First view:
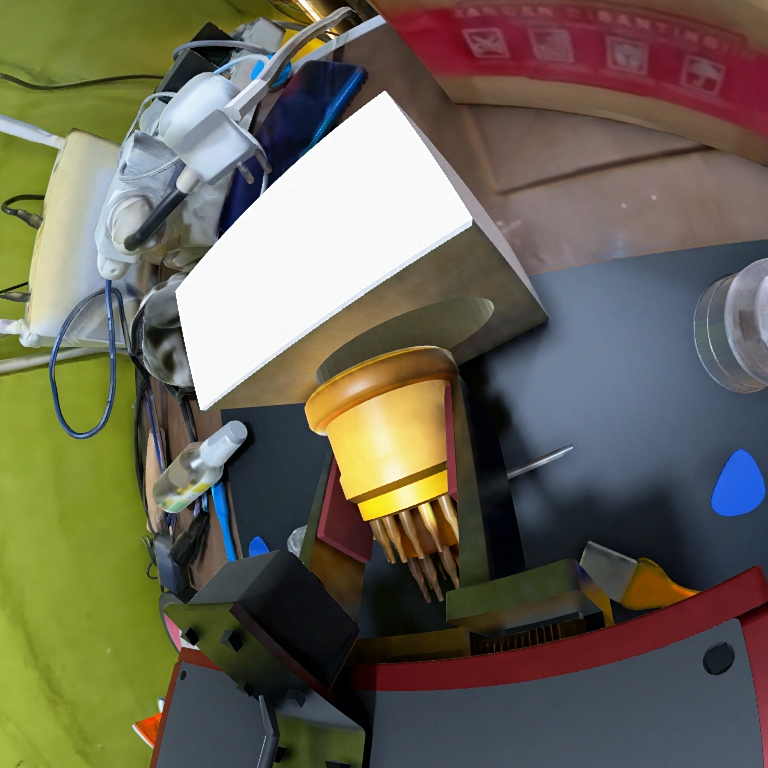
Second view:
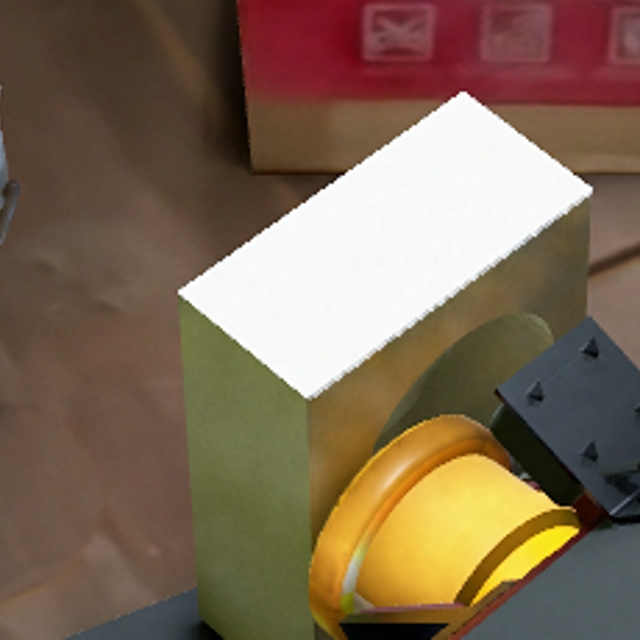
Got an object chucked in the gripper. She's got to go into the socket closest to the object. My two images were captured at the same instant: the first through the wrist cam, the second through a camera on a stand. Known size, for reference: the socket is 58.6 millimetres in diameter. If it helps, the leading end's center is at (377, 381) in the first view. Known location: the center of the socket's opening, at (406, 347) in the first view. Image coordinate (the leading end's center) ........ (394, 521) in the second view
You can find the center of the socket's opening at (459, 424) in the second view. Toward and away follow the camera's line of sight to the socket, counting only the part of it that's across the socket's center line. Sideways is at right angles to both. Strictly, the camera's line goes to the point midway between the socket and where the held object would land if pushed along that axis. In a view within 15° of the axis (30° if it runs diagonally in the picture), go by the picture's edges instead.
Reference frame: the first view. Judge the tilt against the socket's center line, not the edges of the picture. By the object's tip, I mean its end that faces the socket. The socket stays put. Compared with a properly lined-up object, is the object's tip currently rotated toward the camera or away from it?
The tip is rotated 4° away from the camera.
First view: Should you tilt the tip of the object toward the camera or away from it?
toward
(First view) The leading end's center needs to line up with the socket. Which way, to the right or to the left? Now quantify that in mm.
right, 13.2 mm
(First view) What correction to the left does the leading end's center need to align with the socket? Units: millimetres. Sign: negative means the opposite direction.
-13.2
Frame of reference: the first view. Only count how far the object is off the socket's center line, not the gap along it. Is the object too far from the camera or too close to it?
Too far from the camera, by 21.7 mm.
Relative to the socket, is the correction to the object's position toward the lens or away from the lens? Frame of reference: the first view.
Toward the lens
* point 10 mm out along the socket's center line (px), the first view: (419, 377)
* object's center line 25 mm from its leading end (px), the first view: (403, 446)
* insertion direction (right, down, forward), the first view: [-0.36, -0.91, 0.20]
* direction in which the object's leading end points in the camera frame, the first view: [-0.35, -0.90, 0.26]
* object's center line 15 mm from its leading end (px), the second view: (443, 556)
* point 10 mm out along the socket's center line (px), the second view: (491, 450)
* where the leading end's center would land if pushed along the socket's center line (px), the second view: (388, 516)
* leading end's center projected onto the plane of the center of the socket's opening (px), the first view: (376, 377)
